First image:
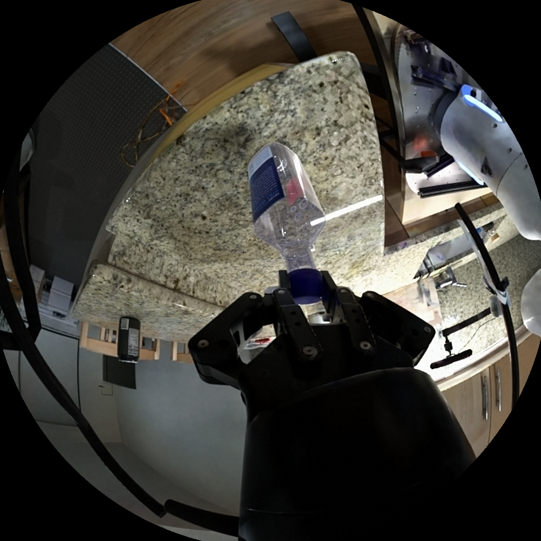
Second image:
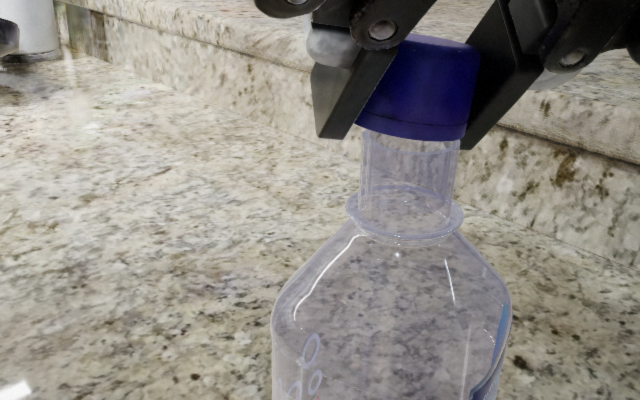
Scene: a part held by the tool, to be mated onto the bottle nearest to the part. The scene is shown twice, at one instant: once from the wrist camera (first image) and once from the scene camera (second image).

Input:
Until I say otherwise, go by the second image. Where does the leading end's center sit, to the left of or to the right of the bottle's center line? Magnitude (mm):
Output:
left, 2.1 mm
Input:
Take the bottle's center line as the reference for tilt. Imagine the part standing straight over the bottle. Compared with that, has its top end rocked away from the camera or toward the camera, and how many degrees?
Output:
Away from the camera, 5 degrees.
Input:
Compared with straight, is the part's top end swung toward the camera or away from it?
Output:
The top end is swung away from the camera.
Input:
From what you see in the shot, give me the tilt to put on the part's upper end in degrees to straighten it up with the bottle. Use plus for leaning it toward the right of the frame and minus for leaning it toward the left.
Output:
-6°
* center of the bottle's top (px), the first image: (302, 271)
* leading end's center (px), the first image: (303, 275)
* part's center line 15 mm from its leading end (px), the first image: (305, 292)
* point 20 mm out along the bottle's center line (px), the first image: (307, 293)
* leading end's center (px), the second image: (404, 124)
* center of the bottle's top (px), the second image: (410, 137)
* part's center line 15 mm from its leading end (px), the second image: (415, 66)
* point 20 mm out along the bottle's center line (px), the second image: (418, 59)
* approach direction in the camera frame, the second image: [-0.03, 0.90, 0.42]
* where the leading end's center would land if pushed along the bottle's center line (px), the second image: (403, 134)
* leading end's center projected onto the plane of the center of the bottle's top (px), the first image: (303, 273)
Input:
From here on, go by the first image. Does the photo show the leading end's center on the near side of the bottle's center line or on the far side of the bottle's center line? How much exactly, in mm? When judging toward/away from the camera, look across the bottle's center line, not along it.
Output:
far side, 2.6 mm
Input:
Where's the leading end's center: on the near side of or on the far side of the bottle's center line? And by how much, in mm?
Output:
far side, 2.6 mm
